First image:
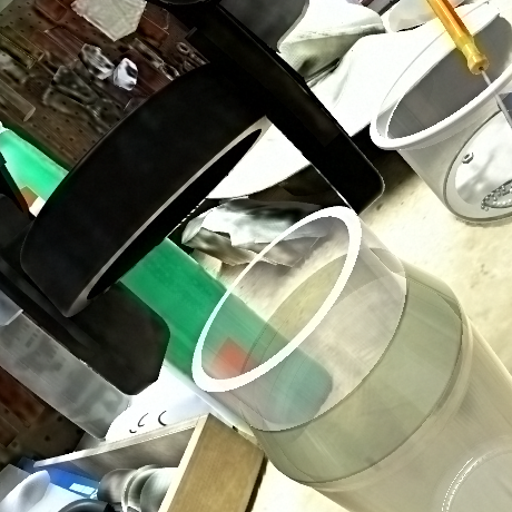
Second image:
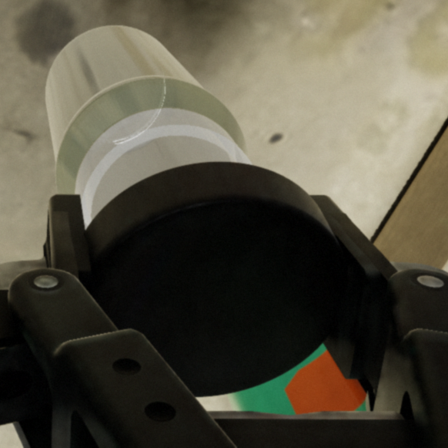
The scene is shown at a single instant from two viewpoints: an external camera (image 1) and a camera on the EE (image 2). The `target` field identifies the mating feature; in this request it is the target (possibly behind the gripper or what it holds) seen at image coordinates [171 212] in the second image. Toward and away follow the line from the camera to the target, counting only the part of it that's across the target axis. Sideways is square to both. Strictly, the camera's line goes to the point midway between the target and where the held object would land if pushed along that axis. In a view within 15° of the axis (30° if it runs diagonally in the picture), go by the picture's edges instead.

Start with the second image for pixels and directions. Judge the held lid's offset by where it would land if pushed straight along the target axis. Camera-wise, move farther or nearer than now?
Nearer
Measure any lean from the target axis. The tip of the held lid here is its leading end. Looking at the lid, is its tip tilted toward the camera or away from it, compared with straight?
toward
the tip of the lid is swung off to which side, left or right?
right
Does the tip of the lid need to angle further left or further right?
Further left
